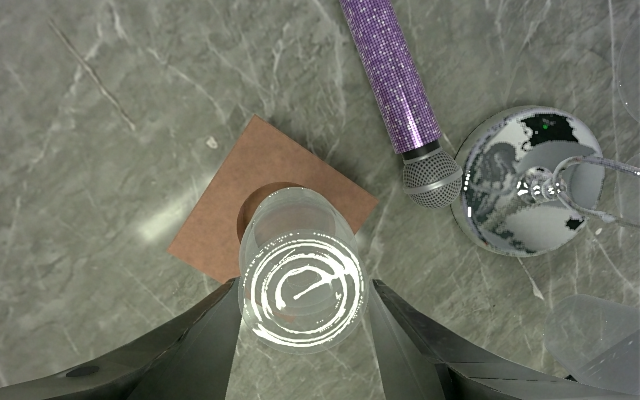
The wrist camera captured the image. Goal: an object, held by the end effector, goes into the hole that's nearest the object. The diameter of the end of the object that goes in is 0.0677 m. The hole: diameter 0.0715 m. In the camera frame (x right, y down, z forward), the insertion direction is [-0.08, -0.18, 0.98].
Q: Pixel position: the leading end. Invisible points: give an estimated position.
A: (295, 230)

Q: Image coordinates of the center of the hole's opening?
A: (283, 227)

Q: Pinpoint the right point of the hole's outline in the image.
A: (329, 230)

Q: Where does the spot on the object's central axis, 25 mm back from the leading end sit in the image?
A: (296, 238)

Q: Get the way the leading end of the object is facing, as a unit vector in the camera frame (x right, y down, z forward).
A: [-0.11, -0.14, 0.98]

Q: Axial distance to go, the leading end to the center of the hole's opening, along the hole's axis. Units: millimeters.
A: Can't tell exactly from this far: about 0 to 10 mm. A closer look would help.

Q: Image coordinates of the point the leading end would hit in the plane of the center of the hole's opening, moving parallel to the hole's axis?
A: (295, 229)

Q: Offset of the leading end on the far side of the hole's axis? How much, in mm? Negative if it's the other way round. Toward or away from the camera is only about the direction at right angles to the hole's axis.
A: 1.0

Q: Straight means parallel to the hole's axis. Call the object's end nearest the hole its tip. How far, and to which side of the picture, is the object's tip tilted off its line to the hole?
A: 2° to the left

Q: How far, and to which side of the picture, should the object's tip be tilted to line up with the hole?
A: 2° to the right

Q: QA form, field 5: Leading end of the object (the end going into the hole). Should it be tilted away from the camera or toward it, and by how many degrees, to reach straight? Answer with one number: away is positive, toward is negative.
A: -2°
